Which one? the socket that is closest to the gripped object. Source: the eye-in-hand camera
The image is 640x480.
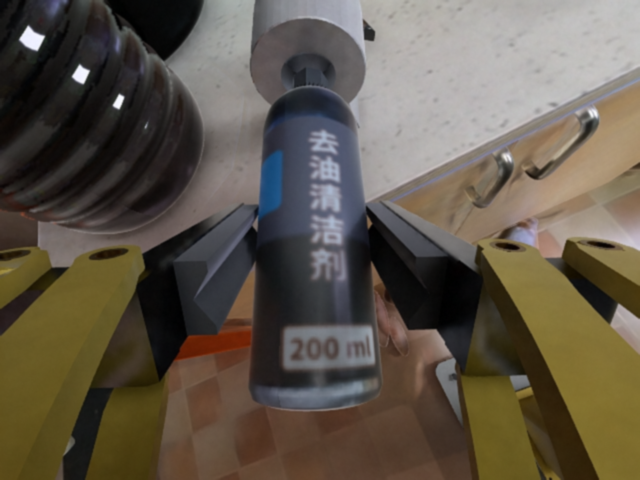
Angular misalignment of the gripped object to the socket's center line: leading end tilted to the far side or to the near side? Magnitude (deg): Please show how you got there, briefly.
If it were straight, the gripped object would be seen about 44° from end-on
It's seen about 40° from end-on
Its tail end leans 44 - 40 = 4° to the near side, so its leading end points to the far side
=> 4 deg to the far side
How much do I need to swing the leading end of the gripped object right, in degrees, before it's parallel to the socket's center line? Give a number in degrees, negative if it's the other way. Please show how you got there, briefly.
Leading end at [310, 84]
50 mm back along its center line: [311, 156]
If it were straight, that would be at [310, 160]
The difference has a component of 0.8 px right
At about 1.93 px/mm, that's 0.8 / 1.93 = 0.4 mm
Its tail end leans asin(0.4 / 50) = 0° that way
=> 0
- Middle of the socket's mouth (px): [308, 77]
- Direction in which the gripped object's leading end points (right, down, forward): [-0.03, -0.94, 0.35]
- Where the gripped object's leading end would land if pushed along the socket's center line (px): [309, 77]
